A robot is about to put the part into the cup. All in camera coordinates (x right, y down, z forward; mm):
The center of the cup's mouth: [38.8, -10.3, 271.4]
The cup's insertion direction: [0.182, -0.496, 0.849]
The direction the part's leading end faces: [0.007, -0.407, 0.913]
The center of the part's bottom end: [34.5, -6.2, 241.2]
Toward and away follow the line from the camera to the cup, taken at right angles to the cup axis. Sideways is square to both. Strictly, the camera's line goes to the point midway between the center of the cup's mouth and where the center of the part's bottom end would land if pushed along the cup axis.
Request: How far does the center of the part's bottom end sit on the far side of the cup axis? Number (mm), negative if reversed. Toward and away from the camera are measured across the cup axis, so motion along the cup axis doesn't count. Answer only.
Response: -11.7

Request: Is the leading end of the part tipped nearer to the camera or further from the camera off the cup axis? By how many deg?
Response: 6.8 degrees further

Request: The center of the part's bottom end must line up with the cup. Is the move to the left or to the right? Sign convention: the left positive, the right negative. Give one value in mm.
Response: 0.5

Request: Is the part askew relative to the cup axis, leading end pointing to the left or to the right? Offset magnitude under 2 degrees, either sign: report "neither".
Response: left
